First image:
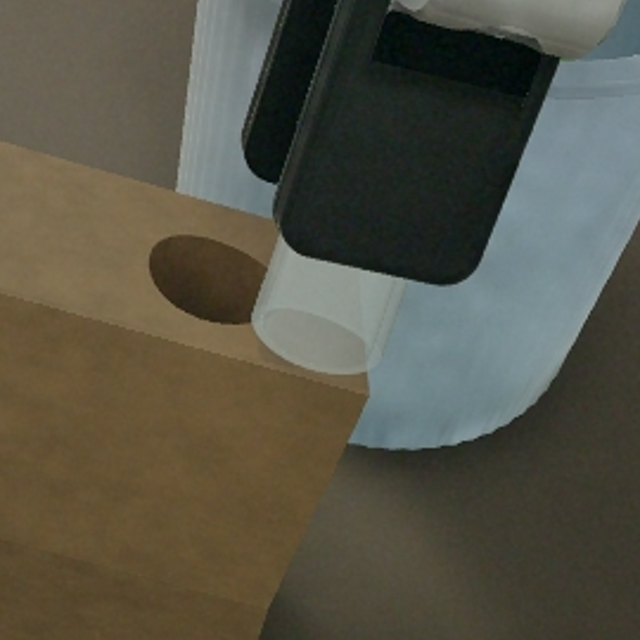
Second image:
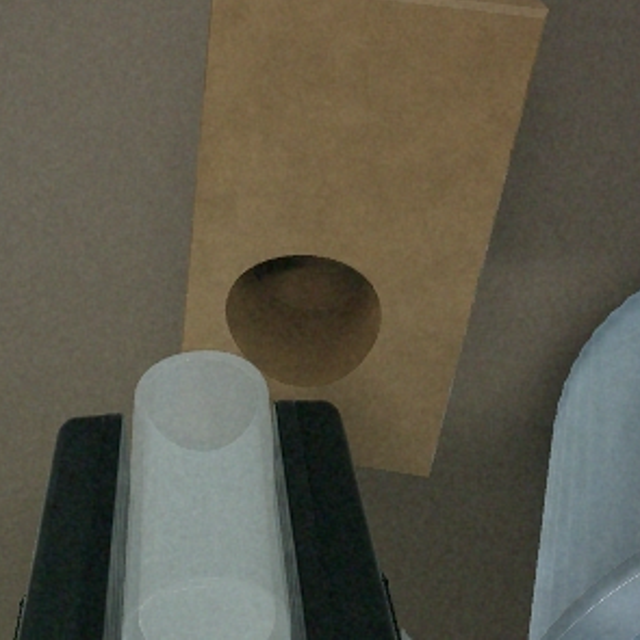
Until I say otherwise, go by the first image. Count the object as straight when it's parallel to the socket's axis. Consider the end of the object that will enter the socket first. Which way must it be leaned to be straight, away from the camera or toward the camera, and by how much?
Away from the camera, 9°
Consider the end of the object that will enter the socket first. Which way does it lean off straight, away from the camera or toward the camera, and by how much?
Toward the camera, 9°
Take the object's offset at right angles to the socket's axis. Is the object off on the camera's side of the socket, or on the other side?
the camera's side
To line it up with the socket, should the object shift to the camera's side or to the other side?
the other side
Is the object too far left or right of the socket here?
right
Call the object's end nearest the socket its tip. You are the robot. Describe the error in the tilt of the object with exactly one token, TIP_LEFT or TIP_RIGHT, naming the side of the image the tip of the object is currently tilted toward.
TIP_RIGHT
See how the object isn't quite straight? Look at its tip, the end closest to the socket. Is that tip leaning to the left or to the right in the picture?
Right
